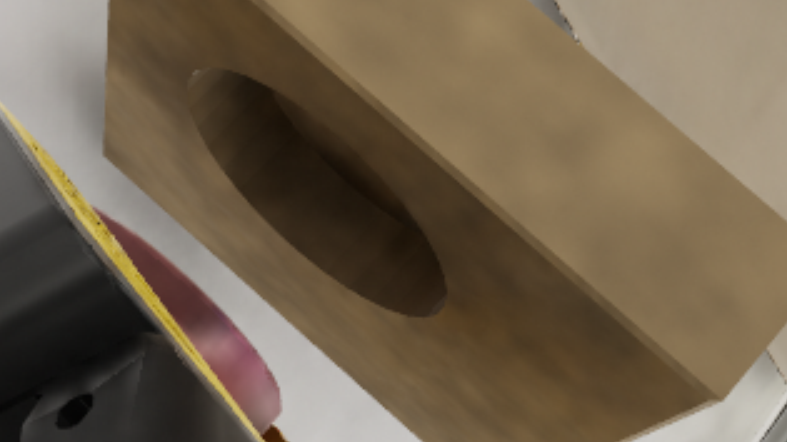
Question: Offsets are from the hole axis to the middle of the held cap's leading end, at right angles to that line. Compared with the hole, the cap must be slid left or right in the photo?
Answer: Right
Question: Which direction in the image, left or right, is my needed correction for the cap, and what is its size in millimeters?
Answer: Right, 3.0 mm
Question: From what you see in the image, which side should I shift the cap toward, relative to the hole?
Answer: The right
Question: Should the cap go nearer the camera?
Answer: Yes
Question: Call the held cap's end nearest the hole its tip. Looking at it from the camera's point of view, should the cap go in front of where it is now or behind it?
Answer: front
